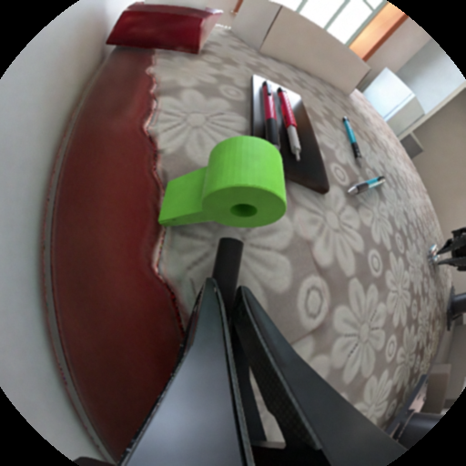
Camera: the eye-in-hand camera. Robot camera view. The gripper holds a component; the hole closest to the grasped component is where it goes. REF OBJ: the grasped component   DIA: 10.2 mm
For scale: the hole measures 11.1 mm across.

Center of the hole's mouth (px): [243, 210]
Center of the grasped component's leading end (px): [231, 242]
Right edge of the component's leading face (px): [243, 244]
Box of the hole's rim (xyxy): [229, 203, 257, 217]
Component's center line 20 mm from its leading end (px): [222, 291]
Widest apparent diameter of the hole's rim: 28 px
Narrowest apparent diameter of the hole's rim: 13 px
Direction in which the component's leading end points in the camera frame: [0.17, -0.91, 0.38]
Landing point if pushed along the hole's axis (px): [233, 216]
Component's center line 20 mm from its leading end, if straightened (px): [228, 292]
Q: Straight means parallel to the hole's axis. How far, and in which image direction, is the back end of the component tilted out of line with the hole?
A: 7° to the left
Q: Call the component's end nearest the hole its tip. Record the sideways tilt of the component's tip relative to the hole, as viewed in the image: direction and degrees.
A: Right, 7°
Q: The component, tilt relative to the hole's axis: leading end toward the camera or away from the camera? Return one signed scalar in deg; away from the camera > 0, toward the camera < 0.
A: 1
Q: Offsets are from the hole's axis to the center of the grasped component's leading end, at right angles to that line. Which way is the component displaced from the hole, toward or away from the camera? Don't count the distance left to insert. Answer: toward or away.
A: away
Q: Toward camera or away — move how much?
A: 5.2 mm toward the camera.
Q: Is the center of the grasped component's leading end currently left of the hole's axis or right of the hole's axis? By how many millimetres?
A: Left, 4.3 mm
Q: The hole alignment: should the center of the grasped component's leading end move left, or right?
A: Right
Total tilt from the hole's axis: 7°
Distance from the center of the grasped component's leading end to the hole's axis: 6.7 mm
